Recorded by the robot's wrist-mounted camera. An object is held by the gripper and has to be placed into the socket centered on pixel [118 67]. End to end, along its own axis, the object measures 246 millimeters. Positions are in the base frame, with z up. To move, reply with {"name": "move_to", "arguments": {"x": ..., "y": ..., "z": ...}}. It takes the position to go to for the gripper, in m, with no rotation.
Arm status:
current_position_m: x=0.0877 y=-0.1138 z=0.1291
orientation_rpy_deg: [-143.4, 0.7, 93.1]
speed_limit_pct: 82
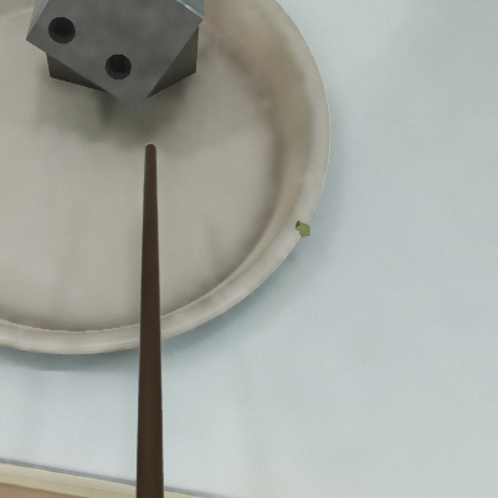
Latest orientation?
[-143.4, 0.7, 93.1]
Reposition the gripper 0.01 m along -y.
{"name": "move_to", "arguments": {"x": 0.0877, "y": -0.1238, "z": 0.1291}}
